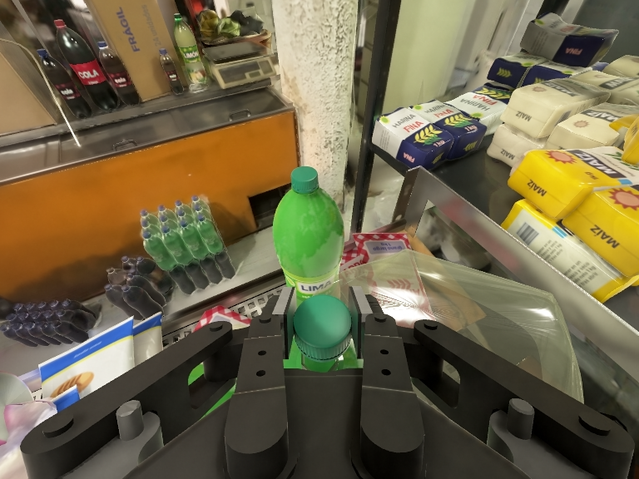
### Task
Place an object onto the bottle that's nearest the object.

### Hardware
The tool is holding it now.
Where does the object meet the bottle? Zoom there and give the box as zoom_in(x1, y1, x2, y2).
zoom_in(280, 280, 400, 400)
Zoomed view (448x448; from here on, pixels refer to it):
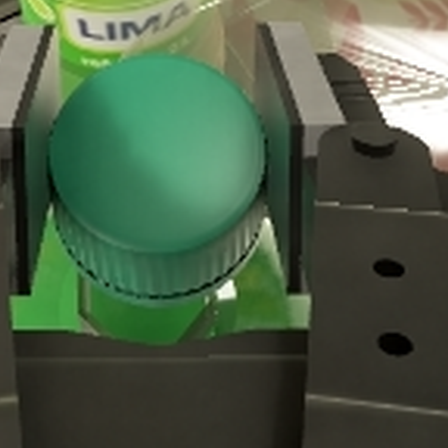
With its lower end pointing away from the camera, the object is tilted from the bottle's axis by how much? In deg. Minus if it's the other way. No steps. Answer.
-4
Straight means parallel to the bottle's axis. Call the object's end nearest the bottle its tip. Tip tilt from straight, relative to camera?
4° toward the camera.
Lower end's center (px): [158, 198]
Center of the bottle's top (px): [145, 278]
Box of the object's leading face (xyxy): [53, 104, 264, 307]
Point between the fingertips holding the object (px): [157, 100]
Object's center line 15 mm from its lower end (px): [157, 148]
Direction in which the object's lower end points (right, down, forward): [0.02, 0.71, 0.71]
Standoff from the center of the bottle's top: 0.0359 m
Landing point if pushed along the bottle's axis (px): [161, 276]
